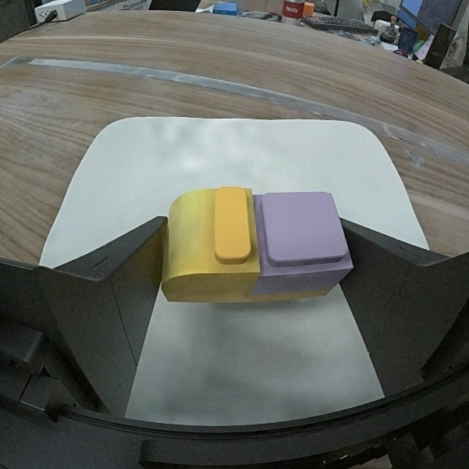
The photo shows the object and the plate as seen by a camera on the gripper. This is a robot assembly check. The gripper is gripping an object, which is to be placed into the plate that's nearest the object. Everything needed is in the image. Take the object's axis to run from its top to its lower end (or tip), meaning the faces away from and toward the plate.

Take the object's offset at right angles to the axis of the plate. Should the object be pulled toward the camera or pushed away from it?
pushed

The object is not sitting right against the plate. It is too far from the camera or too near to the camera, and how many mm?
Too near to the camera, by 8.4 mm.

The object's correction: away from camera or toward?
Away from the camera.
